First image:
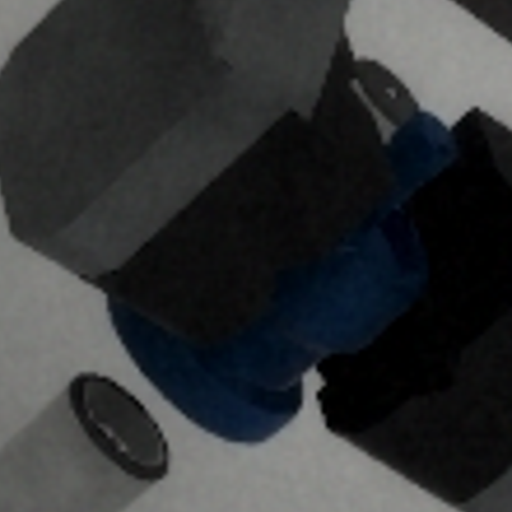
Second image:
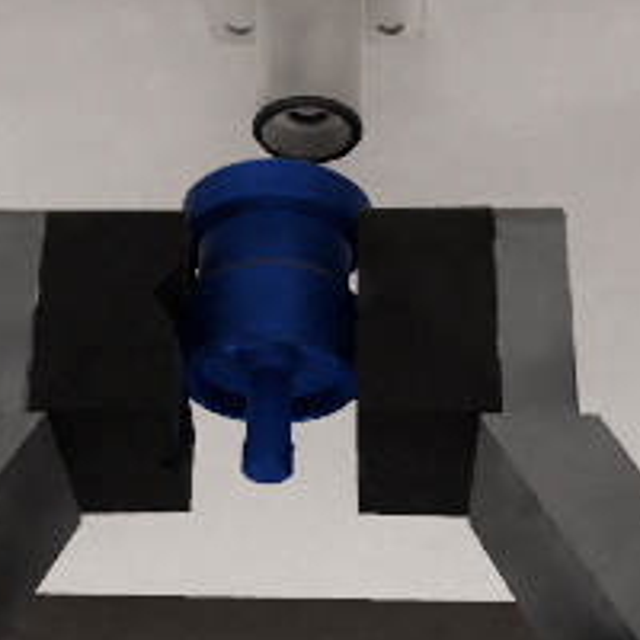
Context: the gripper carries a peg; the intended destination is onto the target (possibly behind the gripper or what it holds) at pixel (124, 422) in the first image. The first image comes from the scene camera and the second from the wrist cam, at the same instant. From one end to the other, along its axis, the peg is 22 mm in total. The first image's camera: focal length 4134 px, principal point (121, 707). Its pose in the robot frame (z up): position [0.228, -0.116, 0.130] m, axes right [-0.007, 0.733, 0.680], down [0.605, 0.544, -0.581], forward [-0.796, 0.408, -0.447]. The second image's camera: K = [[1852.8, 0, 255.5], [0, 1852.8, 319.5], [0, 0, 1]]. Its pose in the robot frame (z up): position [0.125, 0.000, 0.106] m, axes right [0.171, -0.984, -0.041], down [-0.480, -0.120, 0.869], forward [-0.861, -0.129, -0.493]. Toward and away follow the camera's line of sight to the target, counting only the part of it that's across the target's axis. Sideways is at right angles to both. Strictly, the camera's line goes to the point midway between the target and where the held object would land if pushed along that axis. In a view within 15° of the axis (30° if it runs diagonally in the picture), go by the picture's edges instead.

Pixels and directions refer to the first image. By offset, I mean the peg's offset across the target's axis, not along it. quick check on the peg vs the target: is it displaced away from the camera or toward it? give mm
away from the camera, 4.4 mm

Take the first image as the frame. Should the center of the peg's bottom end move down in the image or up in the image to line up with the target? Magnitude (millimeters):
down, 0.4 mm

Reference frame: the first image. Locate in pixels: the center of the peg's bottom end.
(186, 357)

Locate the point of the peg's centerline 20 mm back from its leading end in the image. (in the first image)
(411, 153)

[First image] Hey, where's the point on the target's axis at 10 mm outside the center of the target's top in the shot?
(235, 322)

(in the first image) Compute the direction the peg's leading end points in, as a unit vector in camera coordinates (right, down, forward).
[-0.68, 0.58, 0.46]

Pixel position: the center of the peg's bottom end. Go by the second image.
(277, 209)

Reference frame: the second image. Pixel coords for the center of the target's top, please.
(307, 135)

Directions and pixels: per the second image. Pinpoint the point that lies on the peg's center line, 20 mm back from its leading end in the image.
(269, 446)

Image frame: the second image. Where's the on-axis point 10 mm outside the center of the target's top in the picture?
(303, 247)

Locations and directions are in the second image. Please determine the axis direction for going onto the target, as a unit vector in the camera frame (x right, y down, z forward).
[0.04, -0.87, 0.49]

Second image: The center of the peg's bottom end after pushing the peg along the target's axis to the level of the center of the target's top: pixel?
(278, 163)

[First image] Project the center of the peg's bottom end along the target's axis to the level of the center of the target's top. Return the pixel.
(140, 398)

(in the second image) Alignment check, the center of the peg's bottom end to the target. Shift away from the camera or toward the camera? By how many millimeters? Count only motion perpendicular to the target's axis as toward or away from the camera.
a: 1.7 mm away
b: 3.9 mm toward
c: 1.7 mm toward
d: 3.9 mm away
b

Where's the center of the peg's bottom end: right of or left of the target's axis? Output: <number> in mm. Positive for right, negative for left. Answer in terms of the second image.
-2.1
